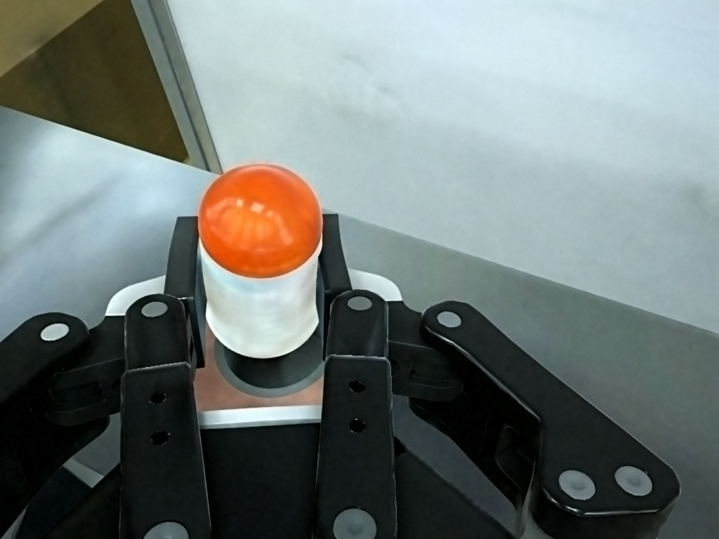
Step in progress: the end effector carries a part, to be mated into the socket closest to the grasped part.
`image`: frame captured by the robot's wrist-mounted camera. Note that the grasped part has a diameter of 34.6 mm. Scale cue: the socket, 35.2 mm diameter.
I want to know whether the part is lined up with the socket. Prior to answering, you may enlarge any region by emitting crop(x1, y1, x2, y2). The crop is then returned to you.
crop(130, 70, 500, 440)
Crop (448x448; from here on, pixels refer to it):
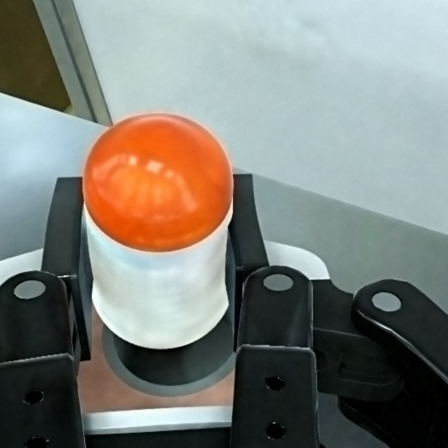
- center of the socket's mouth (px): (177, 327)
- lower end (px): (162, 286)
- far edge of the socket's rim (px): (162, 277)
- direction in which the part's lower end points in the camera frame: [-0.11, 0.48, 0.87]
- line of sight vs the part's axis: 25.1°
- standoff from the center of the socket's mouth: 23.2 mm
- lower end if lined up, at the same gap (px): (162, 279)
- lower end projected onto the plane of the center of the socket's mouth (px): (177, 333)
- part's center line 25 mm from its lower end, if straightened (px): (143, 223)
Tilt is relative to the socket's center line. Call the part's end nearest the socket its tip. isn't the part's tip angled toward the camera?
no
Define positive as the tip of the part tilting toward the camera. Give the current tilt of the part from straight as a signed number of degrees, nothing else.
-11.1
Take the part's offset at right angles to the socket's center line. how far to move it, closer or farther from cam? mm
farther, 1.8 mm
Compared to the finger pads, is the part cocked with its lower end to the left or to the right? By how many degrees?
left, 0.5°
